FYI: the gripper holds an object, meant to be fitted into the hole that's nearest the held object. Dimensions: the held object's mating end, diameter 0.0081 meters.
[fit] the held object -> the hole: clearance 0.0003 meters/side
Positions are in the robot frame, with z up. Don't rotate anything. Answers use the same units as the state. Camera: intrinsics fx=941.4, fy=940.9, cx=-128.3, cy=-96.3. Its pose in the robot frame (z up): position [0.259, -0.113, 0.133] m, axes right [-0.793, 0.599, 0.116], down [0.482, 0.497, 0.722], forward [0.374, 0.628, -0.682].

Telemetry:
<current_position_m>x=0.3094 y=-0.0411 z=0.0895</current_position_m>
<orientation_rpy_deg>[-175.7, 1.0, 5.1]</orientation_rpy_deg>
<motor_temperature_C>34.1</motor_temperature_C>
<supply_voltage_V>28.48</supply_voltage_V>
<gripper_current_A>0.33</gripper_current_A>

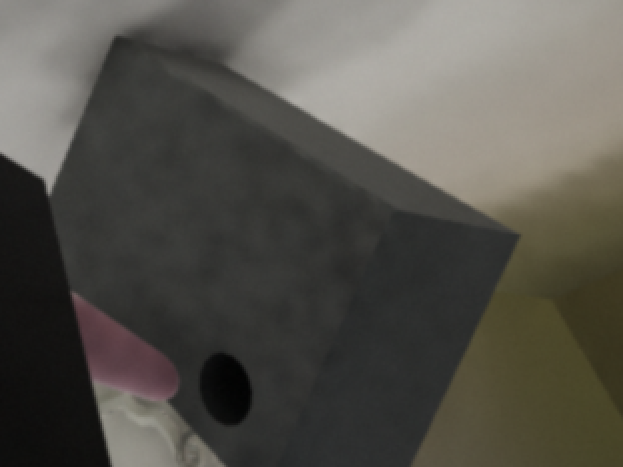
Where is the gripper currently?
x=0.3094 y=-0.0411 z=0.0895
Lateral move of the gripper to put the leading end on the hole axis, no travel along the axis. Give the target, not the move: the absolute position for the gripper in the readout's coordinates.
x=0.3098 y=-0.0409 z=0.0897
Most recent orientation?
[-175.7, 1.0, 5.1]
